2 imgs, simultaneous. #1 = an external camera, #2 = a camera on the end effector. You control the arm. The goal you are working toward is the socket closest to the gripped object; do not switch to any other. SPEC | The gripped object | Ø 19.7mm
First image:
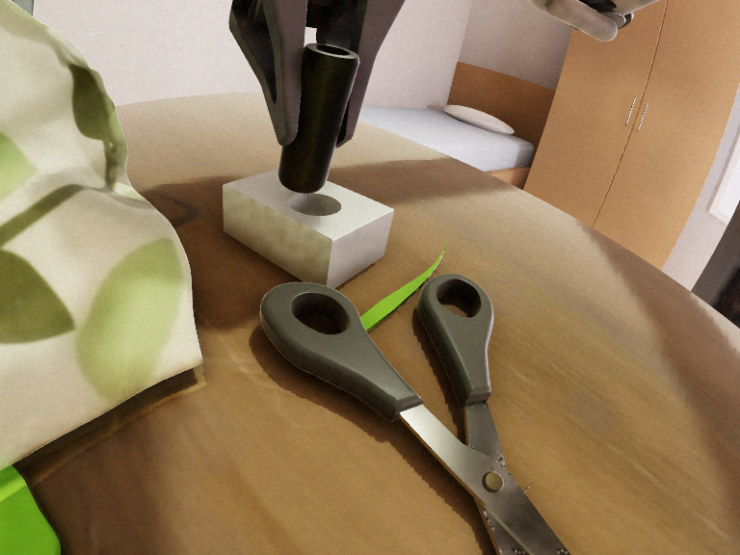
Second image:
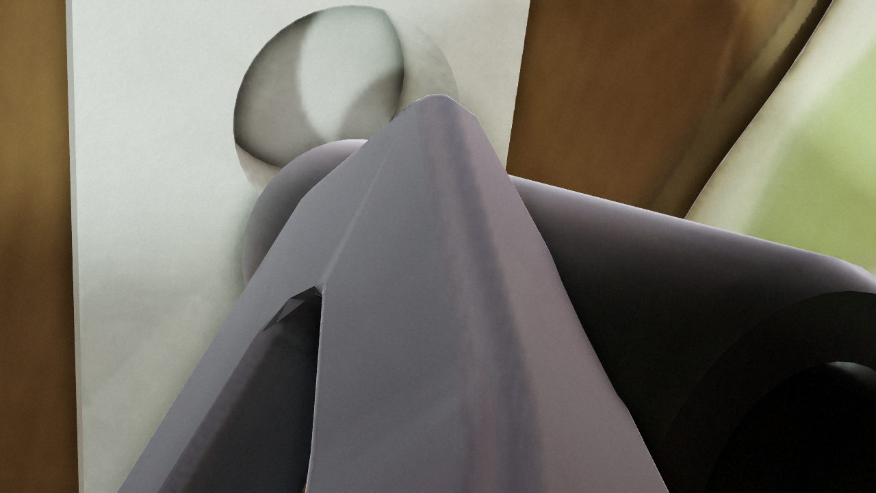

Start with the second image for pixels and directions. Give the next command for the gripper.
Swing the gripped object's back end 7° left and 11° down in the image, pivoting on its leading end. Move the gripped object 2.6 mm right and 9.4 mm up in the image. Then slide it straight in.
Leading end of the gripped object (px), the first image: x=301, y=180
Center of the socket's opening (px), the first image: x=314, y=203
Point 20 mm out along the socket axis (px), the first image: x=320, y=155
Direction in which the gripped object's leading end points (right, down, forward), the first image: [-0.28, 0.65, 0.70]
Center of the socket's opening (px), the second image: x=350, y=123
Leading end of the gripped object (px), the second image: x=344, y=247
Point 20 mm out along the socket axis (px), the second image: x=417, y=198
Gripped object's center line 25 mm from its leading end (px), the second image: x=475, y=319
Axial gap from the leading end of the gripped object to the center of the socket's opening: 6.6 mm
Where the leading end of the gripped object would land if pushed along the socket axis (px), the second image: x=327, y=220
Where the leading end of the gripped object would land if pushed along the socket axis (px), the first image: x=300, y=194
